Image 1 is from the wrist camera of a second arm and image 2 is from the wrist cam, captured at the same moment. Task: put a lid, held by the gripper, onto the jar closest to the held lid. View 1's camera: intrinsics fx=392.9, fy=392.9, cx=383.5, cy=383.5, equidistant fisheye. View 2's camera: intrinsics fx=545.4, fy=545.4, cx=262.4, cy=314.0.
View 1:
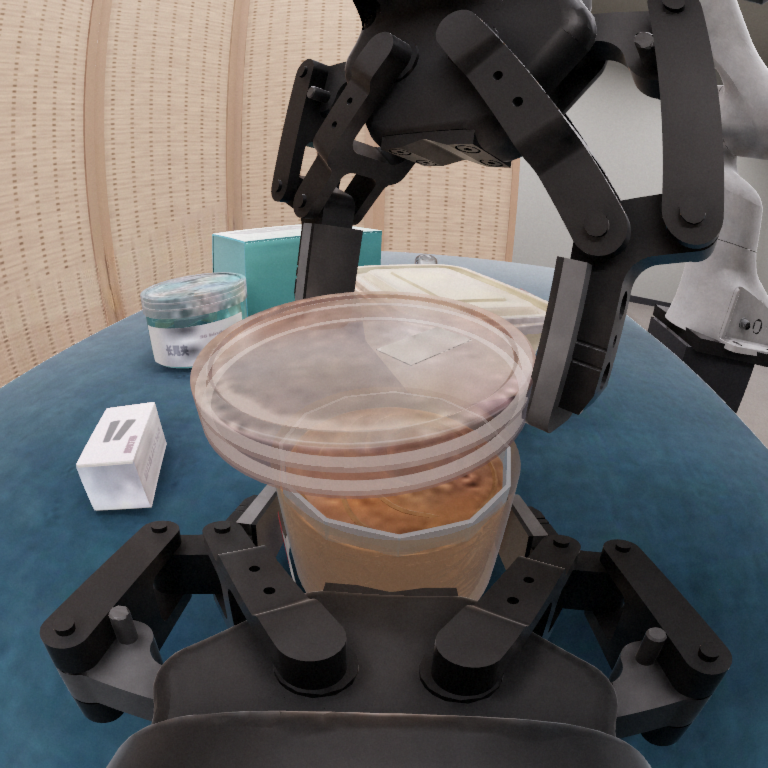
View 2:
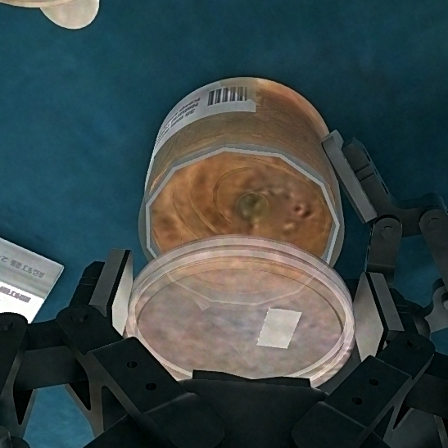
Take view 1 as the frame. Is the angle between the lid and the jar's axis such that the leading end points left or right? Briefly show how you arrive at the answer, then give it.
Leading end at [363, 378]
10 mm back along its center line: [361, 344]
If it were straight, that would be at [363, 343]
The difference has a component of 2.0 px left
At about 3.94 px/mm, that's 2.0 / 3.94 = 0.5 mm
Its back end leans asin(0.5 / 10) = 3° that way, so its leading end points right
So: right
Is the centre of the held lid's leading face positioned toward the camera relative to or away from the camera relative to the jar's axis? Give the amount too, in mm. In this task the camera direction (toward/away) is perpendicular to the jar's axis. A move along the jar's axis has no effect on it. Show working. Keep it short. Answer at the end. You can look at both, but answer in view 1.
View 1: leading end at [363, 378], jar at [395, 447]
View 2: leading end at [240, 319], jar at [241, 236]
Let g be the gap along the axis, d the offset away from view 1's camera, and s the offset to the right in view 1
s ≈ -10.0 mm
In view 1 it looks 17.6 mm out along the axis: 0.81 g + 0.59 d + 0.03 s = 17.6
In view 2 it looks 31.9 mm out along the axis: 0.6 g - 0.61 d - 0.51 s = 31.9
Solving: g = 31.5 mm, d = -12.9 mm
So: toward, 12.9 mm
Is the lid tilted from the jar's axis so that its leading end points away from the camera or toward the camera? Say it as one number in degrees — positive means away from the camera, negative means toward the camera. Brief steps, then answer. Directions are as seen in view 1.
If it were straight, the lid would be seen about 64° from end-on
It's seen about 61° from end-on
Its back end leans 64 - 61 = 3° toward the camera, so its leading end points away from the camera
So: 3
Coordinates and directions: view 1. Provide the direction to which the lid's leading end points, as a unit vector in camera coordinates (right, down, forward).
[0.03, 0.87, 0.49]
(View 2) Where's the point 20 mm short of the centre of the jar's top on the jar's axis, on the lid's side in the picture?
[240, 268]
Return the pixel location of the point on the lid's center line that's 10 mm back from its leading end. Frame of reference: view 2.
[240, 339]
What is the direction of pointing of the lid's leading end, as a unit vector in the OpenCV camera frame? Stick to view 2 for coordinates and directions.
[0.00, -0.76, 0.66]
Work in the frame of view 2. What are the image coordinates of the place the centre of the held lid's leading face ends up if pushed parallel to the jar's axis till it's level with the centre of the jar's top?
[242, 267]
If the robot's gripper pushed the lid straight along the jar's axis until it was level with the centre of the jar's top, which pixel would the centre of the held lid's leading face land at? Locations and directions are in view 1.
[363, 470]
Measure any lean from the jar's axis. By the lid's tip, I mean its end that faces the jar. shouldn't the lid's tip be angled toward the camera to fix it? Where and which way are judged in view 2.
no
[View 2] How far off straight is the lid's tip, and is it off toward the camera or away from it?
4°, toward the camera
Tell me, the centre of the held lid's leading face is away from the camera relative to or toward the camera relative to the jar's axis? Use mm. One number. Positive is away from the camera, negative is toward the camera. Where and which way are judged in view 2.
16.2
